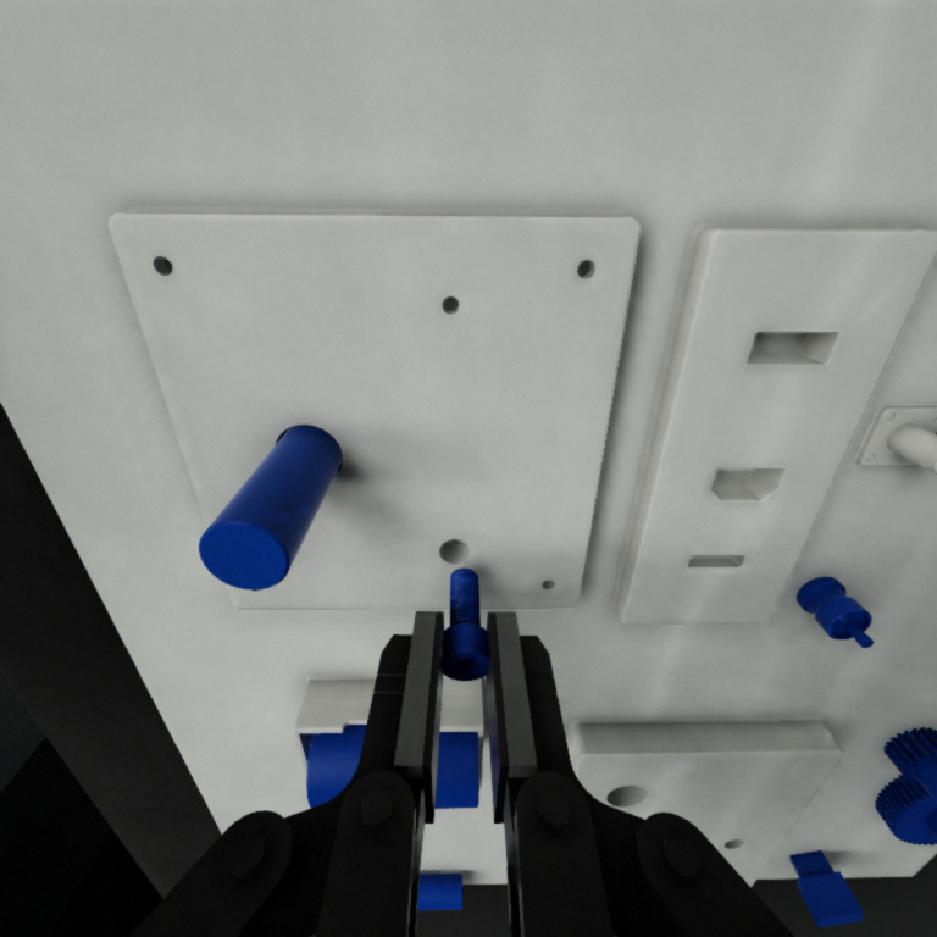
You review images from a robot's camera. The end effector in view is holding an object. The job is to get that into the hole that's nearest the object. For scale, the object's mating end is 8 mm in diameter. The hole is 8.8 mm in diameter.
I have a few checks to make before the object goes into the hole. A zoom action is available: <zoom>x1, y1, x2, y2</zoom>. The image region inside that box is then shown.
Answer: <zoom>380, 500, 560, 680</zoom>
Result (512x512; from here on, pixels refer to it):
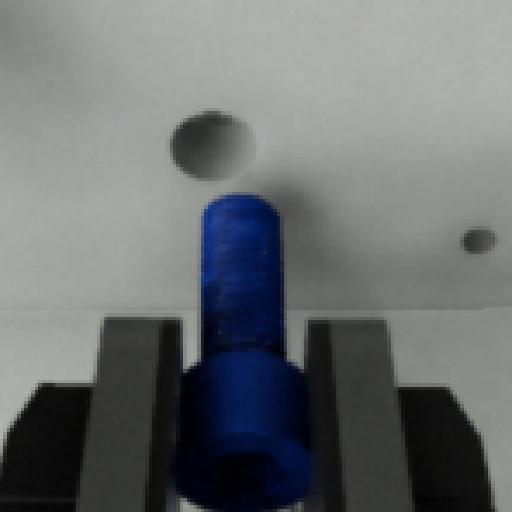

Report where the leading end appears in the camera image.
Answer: (241, 219)

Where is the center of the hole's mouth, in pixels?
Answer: (214, 148)

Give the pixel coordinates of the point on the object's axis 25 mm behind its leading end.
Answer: (243, 442)

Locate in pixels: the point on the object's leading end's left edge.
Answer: (201, 219)

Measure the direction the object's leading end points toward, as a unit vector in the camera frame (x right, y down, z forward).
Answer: [-0.02, -0.57, 0.82]

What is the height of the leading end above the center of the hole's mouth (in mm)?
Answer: 6 mm

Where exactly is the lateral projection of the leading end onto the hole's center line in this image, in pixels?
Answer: (213, 185)

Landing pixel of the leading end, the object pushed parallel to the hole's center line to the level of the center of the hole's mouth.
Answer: (240, 181)

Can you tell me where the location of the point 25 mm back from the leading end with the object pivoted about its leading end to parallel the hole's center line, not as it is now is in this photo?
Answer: (243, 422)

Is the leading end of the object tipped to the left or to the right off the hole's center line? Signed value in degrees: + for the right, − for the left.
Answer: 0

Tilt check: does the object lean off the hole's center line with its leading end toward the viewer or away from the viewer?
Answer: toward

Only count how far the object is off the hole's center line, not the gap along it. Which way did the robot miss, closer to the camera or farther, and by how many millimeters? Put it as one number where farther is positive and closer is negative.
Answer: +4 mm

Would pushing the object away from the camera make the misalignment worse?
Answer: Yes
